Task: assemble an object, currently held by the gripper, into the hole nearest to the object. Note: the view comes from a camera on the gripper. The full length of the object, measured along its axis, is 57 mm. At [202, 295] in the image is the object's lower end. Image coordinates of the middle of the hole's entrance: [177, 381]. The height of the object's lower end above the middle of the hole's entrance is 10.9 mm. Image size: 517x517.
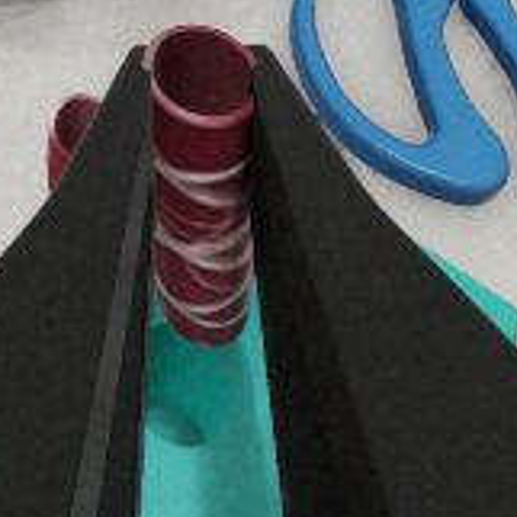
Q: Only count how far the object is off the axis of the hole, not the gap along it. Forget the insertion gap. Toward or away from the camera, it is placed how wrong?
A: Too far away from the camera

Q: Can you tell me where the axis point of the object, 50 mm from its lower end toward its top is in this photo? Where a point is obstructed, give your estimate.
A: [202, 104]

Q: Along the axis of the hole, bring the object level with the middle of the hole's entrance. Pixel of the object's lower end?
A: [199, 326]

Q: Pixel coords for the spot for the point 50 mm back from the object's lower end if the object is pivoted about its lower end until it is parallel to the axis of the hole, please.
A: [224, 105]
